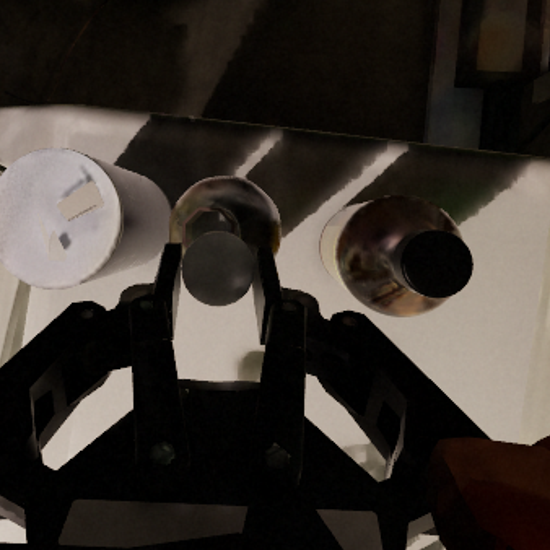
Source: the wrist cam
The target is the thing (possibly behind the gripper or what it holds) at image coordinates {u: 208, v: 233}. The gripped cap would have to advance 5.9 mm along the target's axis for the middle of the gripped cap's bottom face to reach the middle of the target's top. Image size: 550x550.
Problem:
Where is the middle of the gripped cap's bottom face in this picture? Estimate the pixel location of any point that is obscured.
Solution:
[217, 265]
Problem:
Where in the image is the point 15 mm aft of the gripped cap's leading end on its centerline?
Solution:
[218, 268]
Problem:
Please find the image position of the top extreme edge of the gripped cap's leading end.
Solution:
[217, 230]
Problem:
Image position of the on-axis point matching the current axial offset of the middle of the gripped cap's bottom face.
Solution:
[206, 233]
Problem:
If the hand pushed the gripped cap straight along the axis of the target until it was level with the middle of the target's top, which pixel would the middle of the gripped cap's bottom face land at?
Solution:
[219, 264]
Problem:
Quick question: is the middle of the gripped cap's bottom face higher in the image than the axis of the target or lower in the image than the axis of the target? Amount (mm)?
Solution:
14.0 mm lower
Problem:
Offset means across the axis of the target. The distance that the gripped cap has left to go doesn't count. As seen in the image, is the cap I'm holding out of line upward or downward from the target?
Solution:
downward
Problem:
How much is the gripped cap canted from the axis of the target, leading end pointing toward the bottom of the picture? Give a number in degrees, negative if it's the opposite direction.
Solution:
0
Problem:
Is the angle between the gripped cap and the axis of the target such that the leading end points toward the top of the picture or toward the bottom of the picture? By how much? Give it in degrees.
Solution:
0 degrees
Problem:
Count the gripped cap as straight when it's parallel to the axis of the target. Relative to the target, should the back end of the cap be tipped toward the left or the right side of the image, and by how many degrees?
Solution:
Toward the left side, 9 degrees
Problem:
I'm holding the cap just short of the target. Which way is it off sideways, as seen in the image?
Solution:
Right.
